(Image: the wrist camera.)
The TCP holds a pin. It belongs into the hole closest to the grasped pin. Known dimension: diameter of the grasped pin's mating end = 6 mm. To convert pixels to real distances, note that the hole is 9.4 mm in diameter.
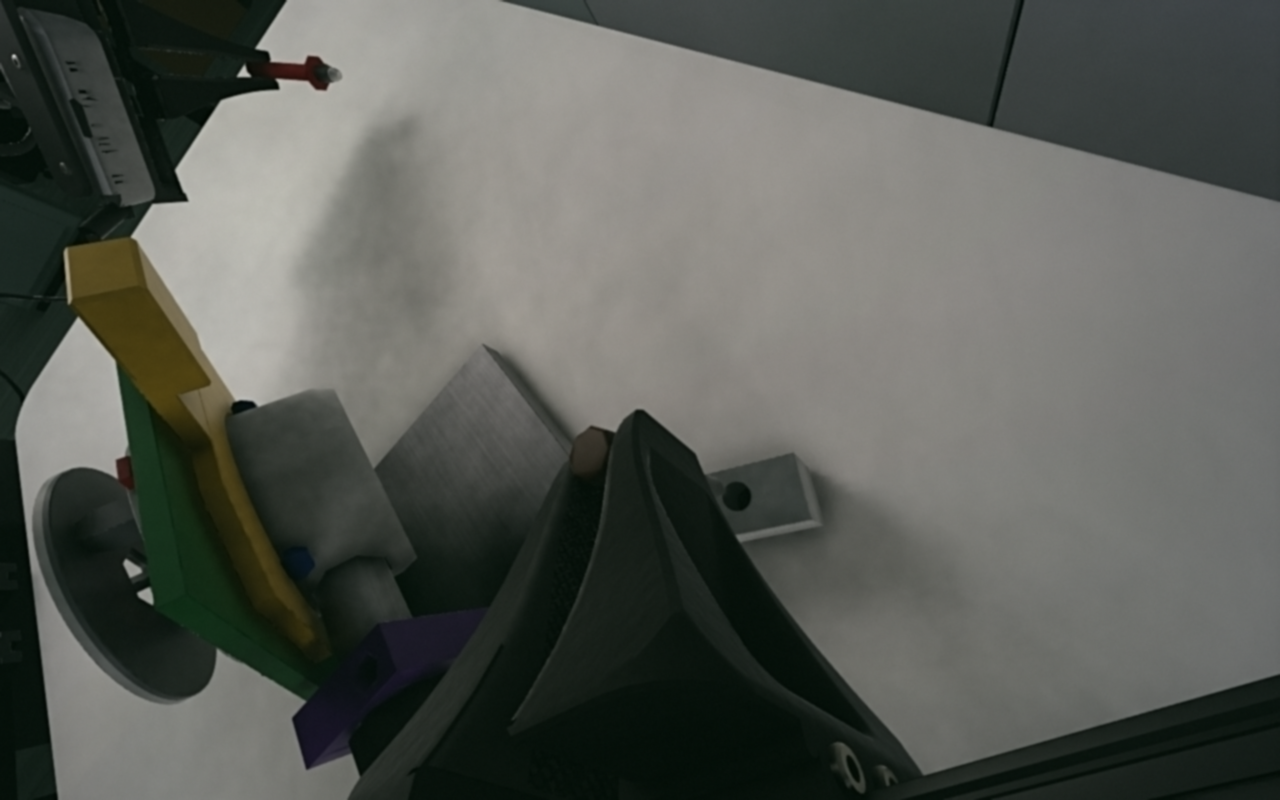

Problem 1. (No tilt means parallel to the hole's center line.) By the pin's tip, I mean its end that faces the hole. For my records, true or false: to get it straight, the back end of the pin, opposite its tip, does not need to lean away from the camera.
True
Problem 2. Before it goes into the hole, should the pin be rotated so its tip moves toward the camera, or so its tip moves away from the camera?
It should be rotated so its tip moves away from the camera.
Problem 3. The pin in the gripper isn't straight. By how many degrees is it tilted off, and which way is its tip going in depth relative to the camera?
12°, tip toward the camera
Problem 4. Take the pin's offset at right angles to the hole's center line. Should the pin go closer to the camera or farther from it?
Closer
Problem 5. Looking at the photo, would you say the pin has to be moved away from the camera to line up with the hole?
No
